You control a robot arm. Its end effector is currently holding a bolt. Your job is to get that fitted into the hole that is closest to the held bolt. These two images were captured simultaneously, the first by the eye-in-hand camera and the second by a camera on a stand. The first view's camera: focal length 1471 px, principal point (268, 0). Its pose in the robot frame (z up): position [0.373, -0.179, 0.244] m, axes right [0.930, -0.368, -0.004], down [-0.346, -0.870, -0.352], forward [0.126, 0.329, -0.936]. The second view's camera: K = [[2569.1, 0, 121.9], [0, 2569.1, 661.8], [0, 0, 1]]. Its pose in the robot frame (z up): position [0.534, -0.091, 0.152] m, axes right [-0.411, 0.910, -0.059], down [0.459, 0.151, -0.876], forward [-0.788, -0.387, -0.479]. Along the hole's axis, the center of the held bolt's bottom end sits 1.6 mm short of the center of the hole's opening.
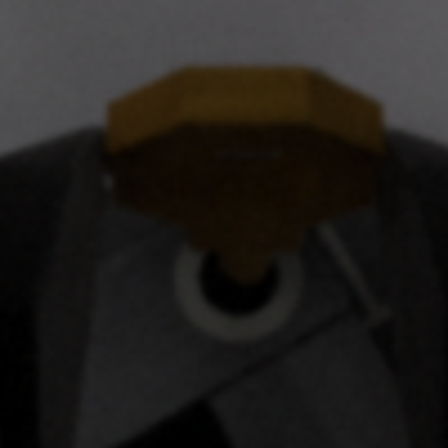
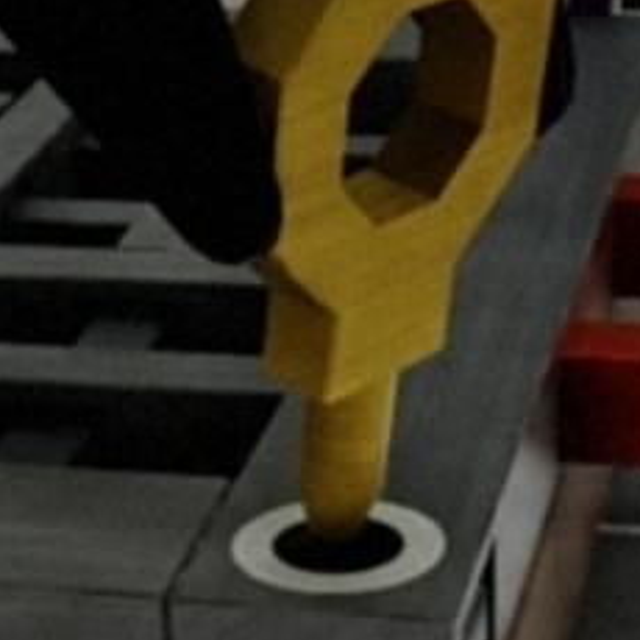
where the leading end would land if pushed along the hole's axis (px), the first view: (245, 272)
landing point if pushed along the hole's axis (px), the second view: (334, 550)
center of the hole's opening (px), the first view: (238, 276)
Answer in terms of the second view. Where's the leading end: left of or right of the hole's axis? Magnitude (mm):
0 mm
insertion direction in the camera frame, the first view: [0.00, 0.35, 0.94]
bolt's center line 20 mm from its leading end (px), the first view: (245, 204)
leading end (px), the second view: (334, 529)
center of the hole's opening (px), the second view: (337, 544)
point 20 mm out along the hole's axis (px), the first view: (234, 242)
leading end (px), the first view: (245, 270)
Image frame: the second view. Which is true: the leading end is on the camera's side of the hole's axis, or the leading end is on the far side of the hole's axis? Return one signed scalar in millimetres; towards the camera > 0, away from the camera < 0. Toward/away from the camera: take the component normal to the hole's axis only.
+1
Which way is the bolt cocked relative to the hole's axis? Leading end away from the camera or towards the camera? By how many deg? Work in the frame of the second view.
7 degrees away
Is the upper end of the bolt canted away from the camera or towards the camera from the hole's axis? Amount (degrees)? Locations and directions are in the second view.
7 degrees towards
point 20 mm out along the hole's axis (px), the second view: (332, 276)
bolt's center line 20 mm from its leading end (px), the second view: (362, 274)
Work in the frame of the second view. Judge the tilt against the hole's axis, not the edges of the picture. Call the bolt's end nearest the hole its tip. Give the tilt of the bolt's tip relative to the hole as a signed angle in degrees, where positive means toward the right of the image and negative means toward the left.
-6°
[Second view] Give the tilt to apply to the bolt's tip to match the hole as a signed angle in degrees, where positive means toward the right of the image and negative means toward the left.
+6°
